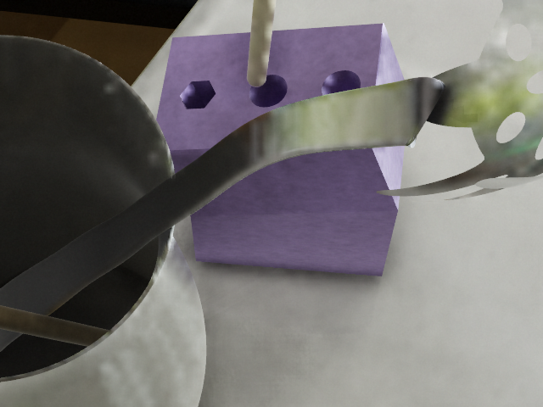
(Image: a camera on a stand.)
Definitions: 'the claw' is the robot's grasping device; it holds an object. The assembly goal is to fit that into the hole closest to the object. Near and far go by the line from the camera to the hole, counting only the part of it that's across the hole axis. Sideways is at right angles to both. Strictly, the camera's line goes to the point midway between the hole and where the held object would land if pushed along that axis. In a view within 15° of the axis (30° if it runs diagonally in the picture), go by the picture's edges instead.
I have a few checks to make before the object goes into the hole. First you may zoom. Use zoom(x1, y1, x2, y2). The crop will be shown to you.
zoom(210, 30, 310, 130)
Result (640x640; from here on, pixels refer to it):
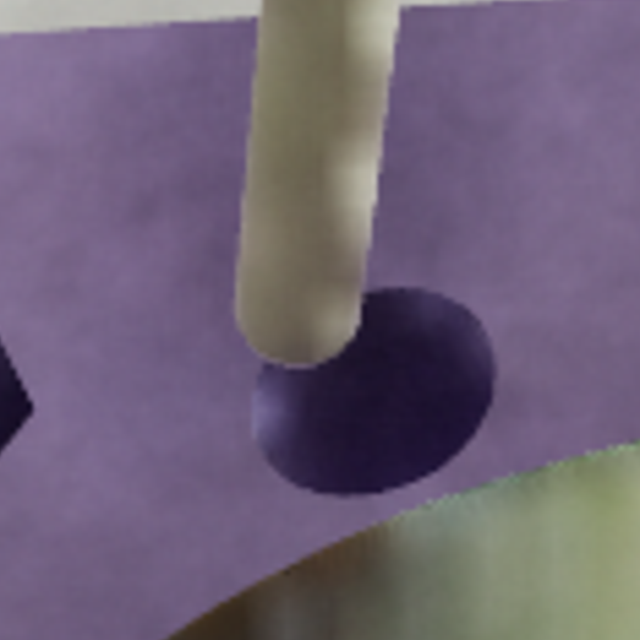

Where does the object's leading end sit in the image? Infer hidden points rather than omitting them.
(295, 325)

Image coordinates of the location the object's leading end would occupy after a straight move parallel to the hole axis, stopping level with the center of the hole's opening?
(329, 393)

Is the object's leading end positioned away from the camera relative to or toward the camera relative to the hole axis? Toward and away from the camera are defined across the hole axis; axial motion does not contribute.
Away

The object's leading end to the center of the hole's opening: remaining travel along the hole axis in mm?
5.2 mm

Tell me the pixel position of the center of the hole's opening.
(373, 391)

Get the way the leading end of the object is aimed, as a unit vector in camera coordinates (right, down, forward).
[-0.06, 0.45, 0.89]

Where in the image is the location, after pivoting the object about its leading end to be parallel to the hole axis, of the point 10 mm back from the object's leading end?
(227, 190)

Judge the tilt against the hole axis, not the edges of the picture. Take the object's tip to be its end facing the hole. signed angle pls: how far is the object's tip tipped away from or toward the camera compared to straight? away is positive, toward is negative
+12.3°

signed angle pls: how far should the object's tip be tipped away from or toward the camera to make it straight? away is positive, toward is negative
-12.3°

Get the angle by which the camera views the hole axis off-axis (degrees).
38.9

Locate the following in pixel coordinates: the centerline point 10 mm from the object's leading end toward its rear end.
(308, 202)
